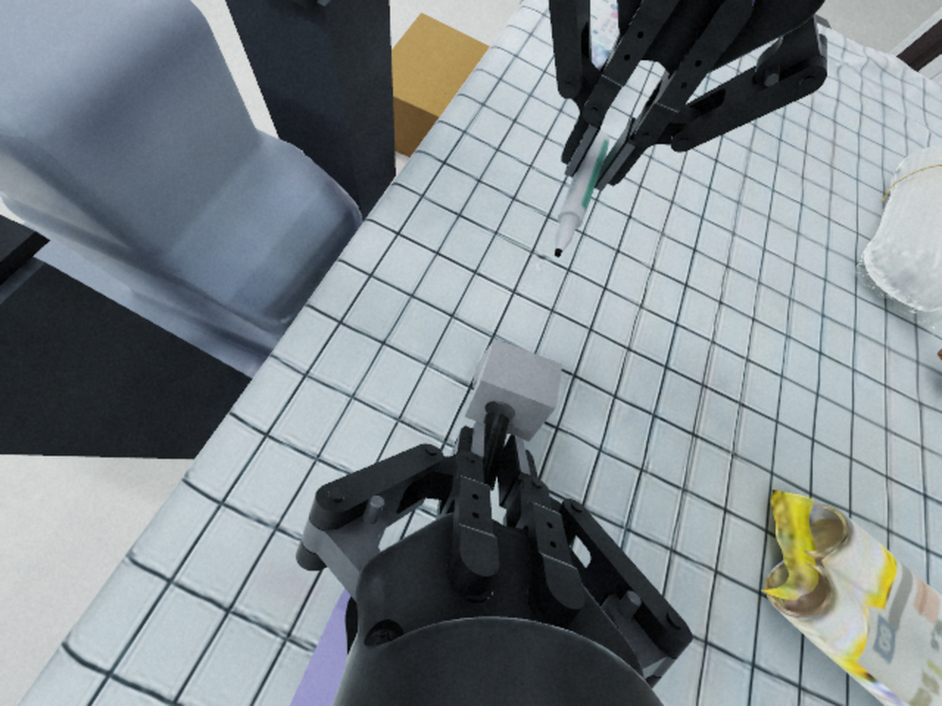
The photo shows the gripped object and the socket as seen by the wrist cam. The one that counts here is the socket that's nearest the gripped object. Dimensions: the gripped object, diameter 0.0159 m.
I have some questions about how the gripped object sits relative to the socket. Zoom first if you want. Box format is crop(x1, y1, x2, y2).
crop(400, 370, 550, 520)
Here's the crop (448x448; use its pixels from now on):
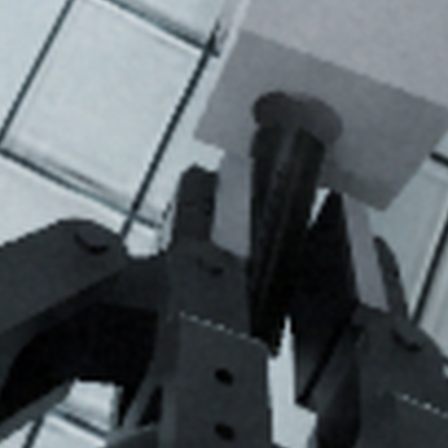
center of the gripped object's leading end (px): (289, 144)
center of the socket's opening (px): (297, 120)
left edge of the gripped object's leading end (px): (252, 133)
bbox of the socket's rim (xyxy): [252, 90, 343, 148]
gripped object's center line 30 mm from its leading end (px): (253, 283)
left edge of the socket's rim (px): (252, 107)
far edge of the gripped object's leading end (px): (284, 161)
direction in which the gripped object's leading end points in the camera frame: [0.27, -0.76, 0.60]
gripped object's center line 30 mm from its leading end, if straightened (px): (254, 276)
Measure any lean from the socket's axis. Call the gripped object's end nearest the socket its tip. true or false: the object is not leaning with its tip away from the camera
true
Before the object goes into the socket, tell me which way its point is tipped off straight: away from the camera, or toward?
Toward
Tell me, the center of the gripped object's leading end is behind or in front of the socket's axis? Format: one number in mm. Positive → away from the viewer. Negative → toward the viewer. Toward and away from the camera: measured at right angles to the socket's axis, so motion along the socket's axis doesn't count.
6
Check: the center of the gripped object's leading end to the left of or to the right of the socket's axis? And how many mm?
0 mm
